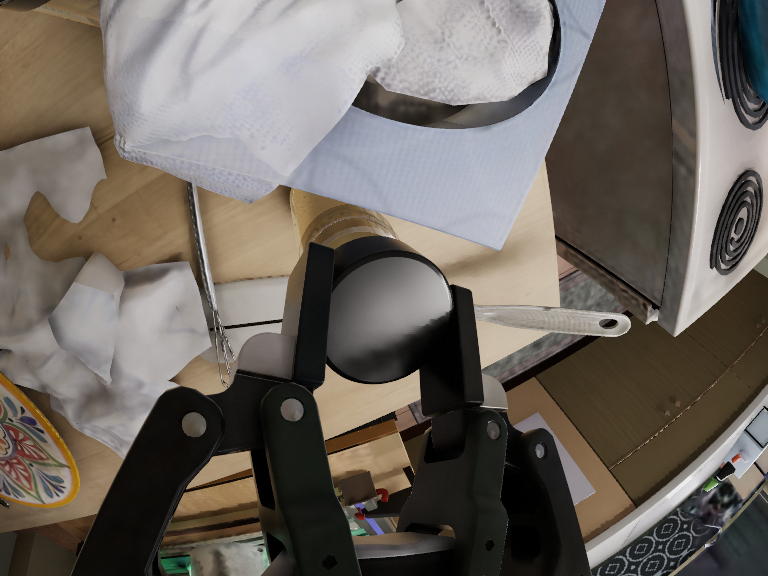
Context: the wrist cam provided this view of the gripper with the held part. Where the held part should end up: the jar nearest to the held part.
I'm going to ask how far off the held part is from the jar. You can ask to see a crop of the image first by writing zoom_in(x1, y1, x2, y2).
zoom_in(230, 190, 470, 430)
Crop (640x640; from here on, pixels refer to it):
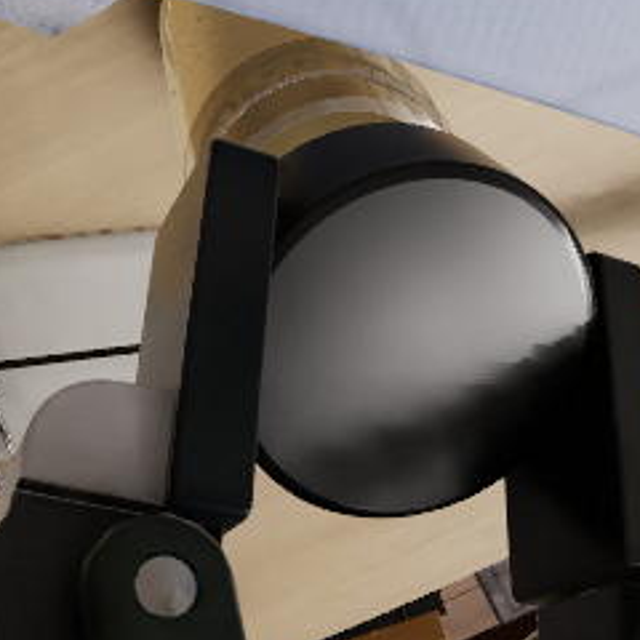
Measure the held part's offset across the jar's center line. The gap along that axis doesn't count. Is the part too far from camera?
No
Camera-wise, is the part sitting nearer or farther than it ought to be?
nearer
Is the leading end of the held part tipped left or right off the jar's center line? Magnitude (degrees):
Left, 7°
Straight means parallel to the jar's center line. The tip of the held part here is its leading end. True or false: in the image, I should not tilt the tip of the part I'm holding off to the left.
True
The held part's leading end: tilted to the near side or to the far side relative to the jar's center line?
Far side
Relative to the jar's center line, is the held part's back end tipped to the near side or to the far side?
Near side
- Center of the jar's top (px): (343, 224)
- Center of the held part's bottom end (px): (375, 296)
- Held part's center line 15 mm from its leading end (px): (419, 352)
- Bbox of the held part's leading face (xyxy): [198, 122, 537, 451]
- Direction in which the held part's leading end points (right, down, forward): [-0.34, -0.35, 0.87]
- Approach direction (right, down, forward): [-0.26, -0.48, 0.84]
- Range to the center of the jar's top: 13.6 cm
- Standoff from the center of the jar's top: 0.021 m
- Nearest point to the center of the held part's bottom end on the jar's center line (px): (381, 307)
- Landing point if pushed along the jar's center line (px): (337, 214)
